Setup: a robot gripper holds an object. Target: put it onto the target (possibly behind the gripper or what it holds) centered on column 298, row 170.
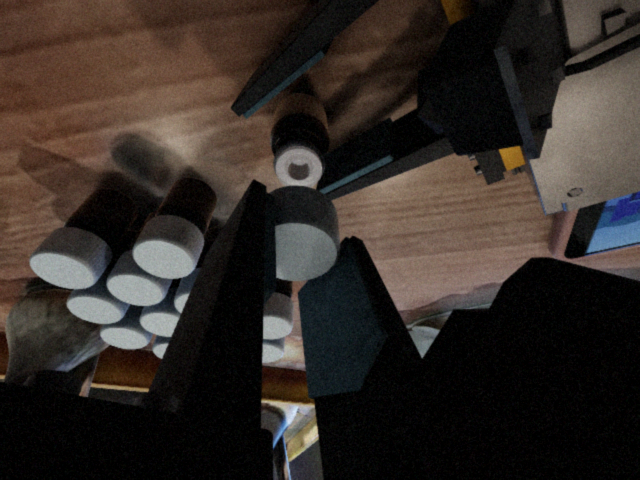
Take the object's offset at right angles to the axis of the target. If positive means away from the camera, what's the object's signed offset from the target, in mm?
+7.2 mm

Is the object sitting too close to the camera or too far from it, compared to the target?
Too far
